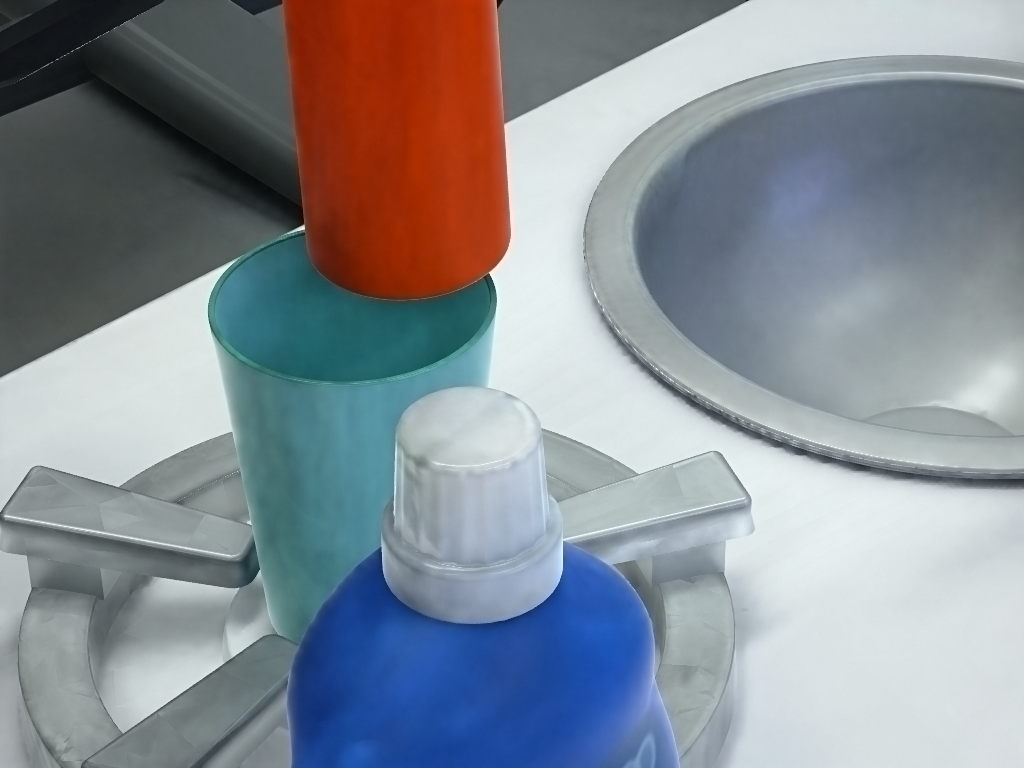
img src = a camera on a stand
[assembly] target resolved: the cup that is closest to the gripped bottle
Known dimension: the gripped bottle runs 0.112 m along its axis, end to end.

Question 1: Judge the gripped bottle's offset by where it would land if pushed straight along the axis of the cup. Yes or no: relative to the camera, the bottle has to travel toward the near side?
Yes
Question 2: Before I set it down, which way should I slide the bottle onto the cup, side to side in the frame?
Left
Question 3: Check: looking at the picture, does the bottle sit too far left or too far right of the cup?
Too far right
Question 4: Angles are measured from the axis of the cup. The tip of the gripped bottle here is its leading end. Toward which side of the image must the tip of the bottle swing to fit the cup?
Left
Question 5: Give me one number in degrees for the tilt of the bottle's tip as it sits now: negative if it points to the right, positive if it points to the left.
-2°
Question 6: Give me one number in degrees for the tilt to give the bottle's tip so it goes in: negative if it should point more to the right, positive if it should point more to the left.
+2°
